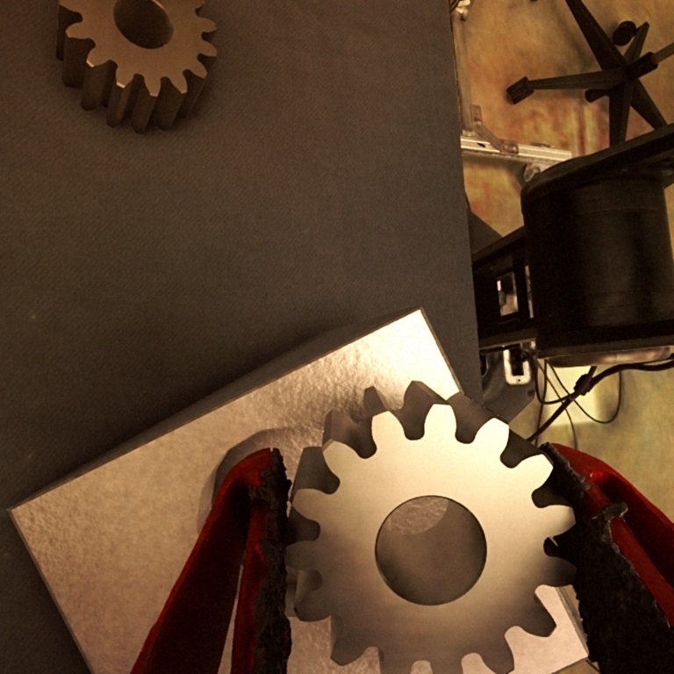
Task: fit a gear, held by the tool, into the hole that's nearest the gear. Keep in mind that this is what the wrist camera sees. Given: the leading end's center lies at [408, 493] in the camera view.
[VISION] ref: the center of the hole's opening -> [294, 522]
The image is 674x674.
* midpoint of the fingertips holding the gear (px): [408, 478]
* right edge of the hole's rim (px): [392, 521]
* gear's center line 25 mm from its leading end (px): [430, 550]
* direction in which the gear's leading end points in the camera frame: [0.00, -0.04, 1.00]
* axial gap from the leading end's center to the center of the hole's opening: 25.4 mm
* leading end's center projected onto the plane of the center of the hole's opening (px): [395, 458]
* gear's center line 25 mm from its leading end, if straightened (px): [429, 549]
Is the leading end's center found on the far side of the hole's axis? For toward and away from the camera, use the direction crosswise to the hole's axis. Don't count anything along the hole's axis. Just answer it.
no
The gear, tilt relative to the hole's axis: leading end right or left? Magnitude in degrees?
0°
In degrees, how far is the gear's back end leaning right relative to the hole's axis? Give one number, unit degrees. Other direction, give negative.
0
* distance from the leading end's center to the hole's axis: 27.7 mm
